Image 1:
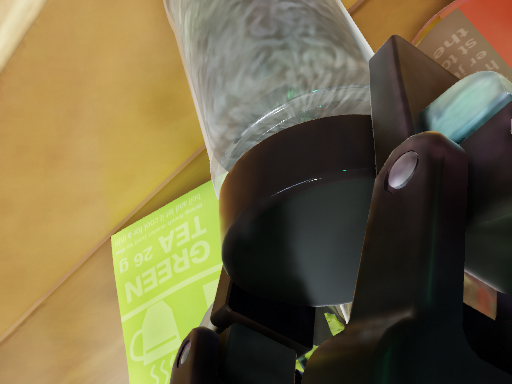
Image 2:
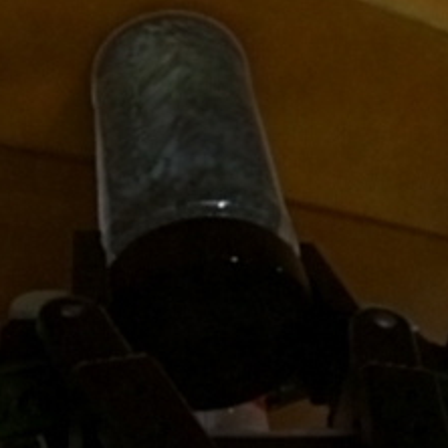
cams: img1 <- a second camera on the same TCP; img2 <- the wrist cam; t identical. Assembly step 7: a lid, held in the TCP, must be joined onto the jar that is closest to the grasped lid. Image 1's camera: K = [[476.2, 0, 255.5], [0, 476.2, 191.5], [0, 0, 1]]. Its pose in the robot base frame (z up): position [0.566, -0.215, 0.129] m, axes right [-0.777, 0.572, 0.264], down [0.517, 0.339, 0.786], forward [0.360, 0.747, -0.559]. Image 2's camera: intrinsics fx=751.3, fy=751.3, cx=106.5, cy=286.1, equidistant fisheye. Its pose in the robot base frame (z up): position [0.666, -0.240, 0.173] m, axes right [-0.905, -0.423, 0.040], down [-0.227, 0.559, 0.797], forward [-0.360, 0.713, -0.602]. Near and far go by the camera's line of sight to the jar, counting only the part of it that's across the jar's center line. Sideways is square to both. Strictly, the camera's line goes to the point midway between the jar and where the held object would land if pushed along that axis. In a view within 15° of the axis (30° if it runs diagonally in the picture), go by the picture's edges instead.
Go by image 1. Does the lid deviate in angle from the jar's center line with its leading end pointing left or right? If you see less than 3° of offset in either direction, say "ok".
Right
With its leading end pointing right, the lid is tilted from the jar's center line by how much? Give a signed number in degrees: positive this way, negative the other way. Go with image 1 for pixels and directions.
8
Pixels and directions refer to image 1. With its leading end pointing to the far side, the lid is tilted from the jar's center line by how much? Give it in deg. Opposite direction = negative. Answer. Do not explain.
8
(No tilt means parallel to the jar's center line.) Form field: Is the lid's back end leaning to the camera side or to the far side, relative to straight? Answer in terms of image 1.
The back end leans 8° to the camera side.
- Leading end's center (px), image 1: [330, 198]
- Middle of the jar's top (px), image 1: [320, 172]
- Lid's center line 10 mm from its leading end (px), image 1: [339, 240]
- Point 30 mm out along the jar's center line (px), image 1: [379, 304]
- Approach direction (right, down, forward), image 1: [-0.26, -0.79, 0.56]
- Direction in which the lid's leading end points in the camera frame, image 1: [-0.08, -0.77, 0.63]
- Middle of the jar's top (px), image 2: [201, 275]
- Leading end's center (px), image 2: [203, 300]
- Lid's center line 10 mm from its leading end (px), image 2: [208, 333]
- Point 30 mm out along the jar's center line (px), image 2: [217, 397]
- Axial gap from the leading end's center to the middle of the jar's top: 6.7 mm
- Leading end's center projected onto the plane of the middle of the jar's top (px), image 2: [199, 275]
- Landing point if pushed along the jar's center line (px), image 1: [319, 173]
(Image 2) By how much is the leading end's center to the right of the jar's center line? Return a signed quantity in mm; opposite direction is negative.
-0.3
